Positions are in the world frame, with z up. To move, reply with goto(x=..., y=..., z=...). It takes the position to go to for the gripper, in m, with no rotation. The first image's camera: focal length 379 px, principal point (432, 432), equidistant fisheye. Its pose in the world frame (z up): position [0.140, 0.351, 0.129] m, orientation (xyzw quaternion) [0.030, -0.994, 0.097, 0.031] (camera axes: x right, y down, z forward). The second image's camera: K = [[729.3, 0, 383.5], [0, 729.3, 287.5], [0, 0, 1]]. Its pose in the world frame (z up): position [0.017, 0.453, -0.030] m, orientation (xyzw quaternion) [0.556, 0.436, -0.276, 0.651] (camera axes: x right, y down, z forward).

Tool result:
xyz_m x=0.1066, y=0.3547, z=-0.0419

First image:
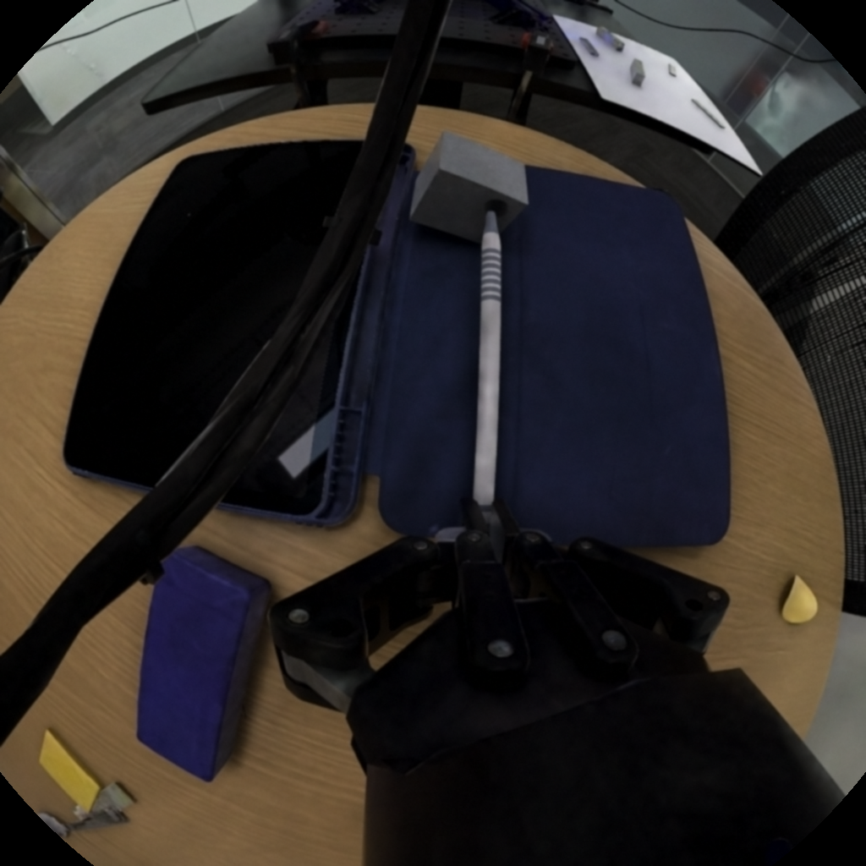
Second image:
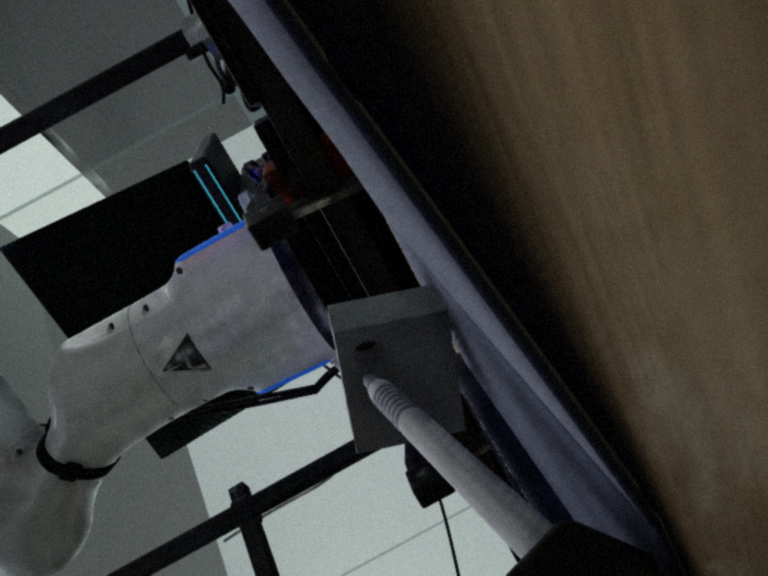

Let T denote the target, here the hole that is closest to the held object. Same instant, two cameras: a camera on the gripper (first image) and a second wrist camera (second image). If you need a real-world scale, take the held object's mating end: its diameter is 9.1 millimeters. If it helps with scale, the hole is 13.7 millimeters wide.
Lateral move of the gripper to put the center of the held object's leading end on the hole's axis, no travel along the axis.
goto(x=0.1031, y=0.3548, z=-0.0459)
